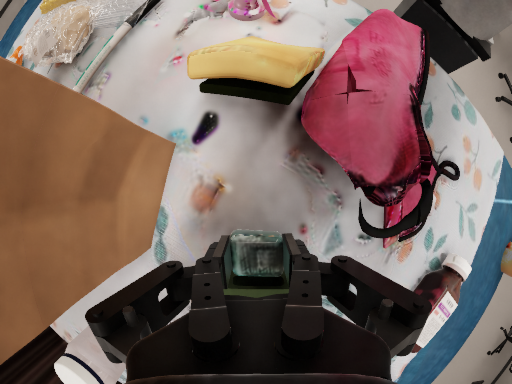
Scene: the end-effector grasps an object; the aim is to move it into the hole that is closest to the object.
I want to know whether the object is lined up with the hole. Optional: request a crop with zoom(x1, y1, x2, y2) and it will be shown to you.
zoom(200, 210, 300, 310)
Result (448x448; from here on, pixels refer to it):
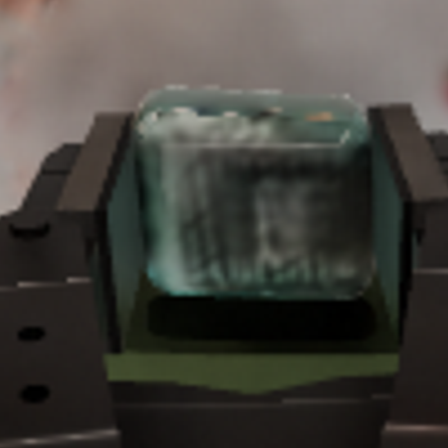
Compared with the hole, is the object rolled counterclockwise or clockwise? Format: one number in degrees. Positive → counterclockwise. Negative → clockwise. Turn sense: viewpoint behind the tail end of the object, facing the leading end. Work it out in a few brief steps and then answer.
Across its leading end, its midline runs from (157, 278) to (361, 284)
Matched to the hole, that would run from (156, 280) to (361, 283)
So it's rolled about 2° clockwise
Answer: -2
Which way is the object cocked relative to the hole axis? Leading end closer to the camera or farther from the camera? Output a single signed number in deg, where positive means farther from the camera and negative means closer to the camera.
6
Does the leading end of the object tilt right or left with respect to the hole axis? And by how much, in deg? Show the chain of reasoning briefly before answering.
Leading end at (259, 282)
30 mm back along its center line: (264, 110)
If it were straight, that would be at (263, 104)
The difference has a component of 1.4 px right
At about 6.57 px/mm, that's 1.4 / 6.57 = 0.2 mm
Its tail end leans asin(0.2 / 30) = 0° that way
Answer: 0°
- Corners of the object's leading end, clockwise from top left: (161, 258), (358, 264), (364, 306), (152, 299)
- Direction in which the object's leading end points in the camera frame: [-0.02, 0.99, 0.15]
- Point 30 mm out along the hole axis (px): (265, 142)
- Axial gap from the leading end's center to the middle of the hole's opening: 6.1 mm
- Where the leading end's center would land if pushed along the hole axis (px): (258, 316)
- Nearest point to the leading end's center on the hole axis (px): (261, 283)
